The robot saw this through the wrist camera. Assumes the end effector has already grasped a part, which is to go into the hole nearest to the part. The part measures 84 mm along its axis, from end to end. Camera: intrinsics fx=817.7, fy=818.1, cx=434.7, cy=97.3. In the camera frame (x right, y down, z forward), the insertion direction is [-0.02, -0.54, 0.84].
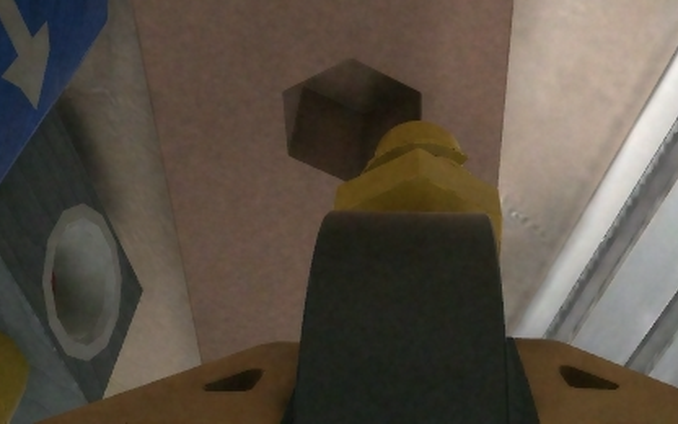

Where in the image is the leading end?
(418, 153)
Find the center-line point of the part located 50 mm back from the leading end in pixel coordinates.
(414, 365)
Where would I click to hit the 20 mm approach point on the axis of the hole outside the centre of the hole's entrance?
(345, 193)
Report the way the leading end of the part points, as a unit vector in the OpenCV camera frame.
[-0.01, -0.45, 0.89]
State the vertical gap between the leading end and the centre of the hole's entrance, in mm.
11.8 mm
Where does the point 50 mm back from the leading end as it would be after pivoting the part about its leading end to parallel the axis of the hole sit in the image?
(419, 396)
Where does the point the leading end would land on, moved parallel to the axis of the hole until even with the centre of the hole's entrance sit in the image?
(418, 115)
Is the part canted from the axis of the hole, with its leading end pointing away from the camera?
Yes
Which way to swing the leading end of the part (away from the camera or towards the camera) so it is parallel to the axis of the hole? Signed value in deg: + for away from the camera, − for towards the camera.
-6
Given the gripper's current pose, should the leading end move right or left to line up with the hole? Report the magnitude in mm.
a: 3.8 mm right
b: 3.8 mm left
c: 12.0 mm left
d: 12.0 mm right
c
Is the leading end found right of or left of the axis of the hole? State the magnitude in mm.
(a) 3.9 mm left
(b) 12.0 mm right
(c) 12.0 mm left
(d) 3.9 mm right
b
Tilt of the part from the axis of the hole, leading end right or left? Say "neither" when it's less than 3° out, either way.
neither
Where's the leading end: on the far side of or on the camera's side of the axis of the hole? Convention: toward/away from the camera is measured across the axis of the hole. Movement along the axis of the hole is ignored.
Camera's side
